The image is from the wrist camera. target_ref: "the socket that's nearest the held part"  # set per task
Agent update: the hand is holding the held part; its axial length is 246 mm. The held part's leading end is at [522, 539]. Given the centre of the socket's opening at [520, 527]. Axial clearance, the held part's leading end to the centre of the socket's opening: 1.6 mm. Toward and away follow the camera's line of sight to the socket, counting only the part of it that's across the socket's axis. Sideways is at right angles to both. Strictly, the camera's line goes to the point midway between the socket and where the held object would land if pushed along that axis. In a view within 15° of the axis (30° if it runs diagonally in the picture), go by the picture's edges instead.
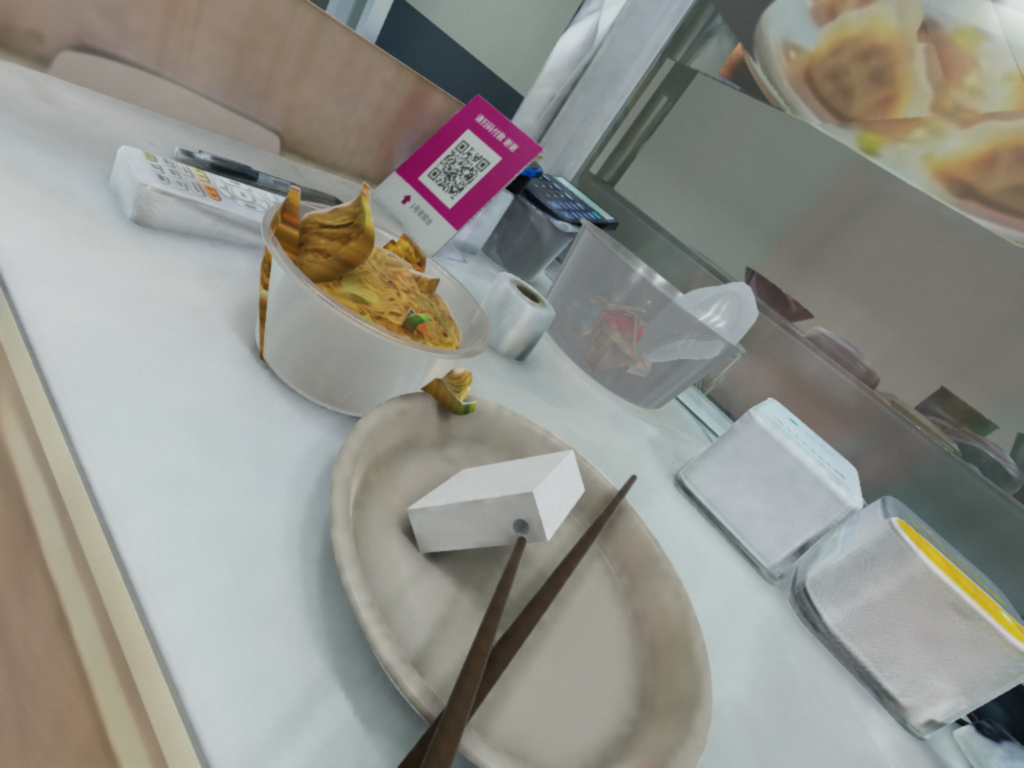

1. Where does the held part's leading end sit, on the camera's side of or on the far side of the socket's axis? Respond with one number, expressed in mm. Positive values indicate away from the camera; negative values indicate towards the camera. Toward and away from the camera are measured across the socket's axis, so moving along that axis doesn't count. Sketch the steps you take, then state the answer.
Leading end at [522, 539], socket at [520, 527]
Gap along the axis ≈ 1.6 mm
Pushed straight in, it lands at [524, 537]
Its miss has a component of 5.1 px away from the camera
Scale that way ≈ 2.16 px/mm
Offset = 5.1 / 2.16 = 2.4 mm
So: 2.4
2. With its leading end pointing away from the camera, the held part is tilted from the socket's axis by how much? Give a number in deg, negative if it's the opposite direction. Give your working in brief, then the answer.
Leading end at [522, 539]
50 mm back along its center line: [489, 626]
If it were straight, that would be at [455, 620]
The difference has a component of 16.0 px towards the camera
At about 2.59 px/mm, that's 16.0 / 2.59 = 6.2 mm
Its back end leans asin(6.2 / 50) = 7° that way, so its leading end points away from the camera
So: 7
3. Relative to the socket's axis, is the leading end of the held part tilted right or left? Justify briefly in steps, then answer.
Leading end at [522, 539]
50 mm back along its center line: [489, 626]
If it were straight, that would be at [455, 620]
The difference has a component of 29.9 px right
At about 3.59 px/mm, that's 29.9 / 3.59 = 8.3 mm
Its back end leans asin(8.3 / 50) = 10° that way, so its leading end points left
So: Left
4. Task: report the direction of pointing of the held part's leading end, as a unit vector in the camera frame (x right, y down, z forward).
[0.21, -0.20, 0.96]
